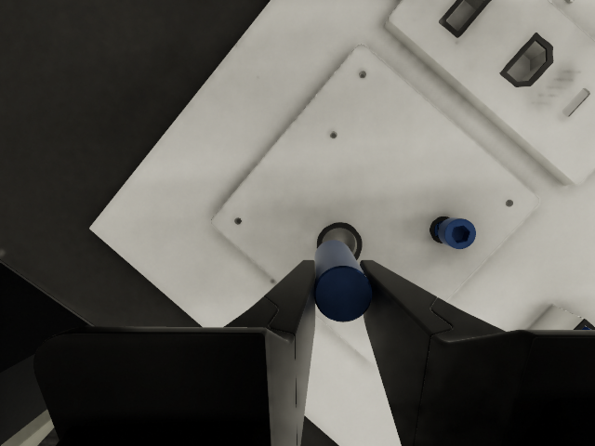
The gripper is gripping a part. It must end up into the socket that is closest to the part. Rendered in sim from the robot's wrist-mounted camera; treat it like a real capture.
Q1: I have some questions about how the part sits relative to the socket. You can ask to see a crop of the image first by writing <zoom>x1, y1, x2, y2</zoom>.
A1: <zoom>260, 200, 380, 320</zoom>
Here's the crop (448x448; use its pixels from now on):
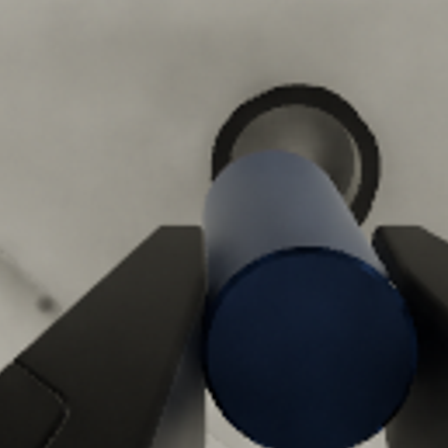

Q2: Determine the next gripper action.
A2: Shift the part 3.8 mm right and 2.9 mm up in the image. Then push it straight in.

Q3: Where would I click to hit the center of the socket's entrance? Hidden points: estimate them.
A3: x=295, y=171

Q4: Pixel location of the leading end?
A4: x=272, y=218

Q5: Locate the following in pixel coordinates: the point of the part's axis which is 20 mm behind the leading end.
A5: x=283, y=258

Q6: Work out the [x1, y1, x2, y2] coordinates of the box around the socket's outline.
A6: [228, 105, 362, 237]

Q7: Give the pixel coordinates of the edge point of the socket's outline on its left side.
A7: x=227, y=170

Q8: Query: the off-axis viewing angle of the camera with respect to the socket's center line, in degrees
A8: 9

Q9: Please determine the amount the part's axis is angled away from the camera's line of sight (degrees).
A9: 12

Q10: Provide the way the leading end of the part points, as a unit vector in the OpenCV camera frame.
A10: [0.06, -0.09, 0.99]

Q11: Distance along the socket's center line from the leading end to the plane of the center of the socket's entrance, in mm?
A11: Hard to tell when looking along the axis: roughly 13 to 30 mm. A side view would help.

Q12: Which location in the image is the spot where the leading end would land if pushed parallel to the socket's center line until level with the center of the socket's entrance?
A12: x=265, y=193

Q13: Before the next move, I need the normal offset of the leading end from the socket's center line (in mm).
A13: 4.8
